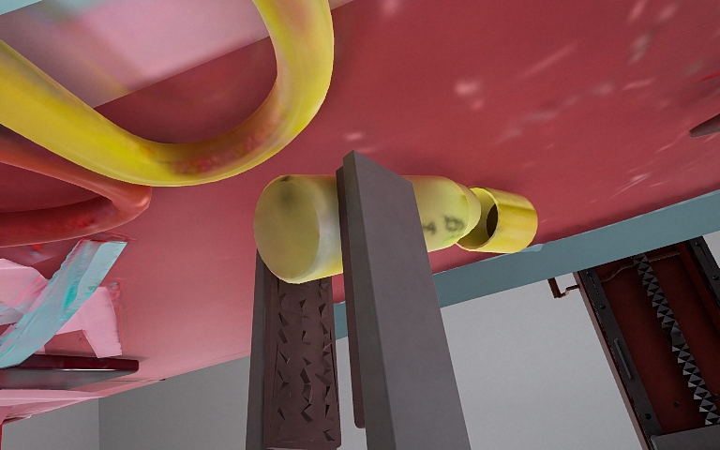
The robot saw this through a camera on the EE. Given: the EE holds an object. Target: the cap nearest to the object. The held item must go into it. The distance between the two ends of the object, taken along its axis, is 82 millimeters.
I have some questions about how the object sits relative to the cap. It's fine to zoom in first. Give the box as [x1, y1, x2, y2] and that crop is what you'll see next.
[400, 150, 540, 290]
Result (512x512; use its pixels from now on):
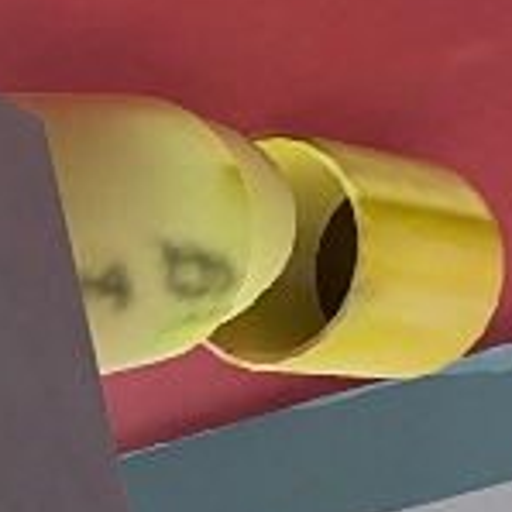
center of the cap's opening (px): x=266, y=250
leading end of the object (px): x=212, y=219
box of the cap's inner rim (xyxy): [182, 144, 358, 355]
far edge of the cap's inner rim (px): x=183, y=237
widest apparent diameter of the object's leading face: 177 px
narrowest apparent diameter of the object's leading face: 160 px
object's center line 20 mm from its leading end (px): x=107, y=231
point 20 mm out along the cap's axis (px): x=135, y=232
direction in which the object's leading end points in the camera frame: [0.63, -0.08, 0.78]
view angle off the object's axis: 27°
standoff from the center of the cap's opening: 8.5 mm
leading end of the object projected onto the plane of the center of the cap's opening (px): x=265, y=227
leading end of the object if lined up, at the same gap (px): x=213, y=242

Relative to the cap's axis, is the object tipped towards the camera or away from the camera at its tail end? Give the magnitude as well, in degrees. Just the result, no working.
towards, 12°

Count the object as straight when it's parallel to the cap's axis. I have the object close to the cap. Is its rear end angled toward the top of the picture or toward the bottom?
Bottom

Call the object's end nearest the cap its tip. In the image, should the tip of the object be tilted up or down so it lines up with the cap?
down
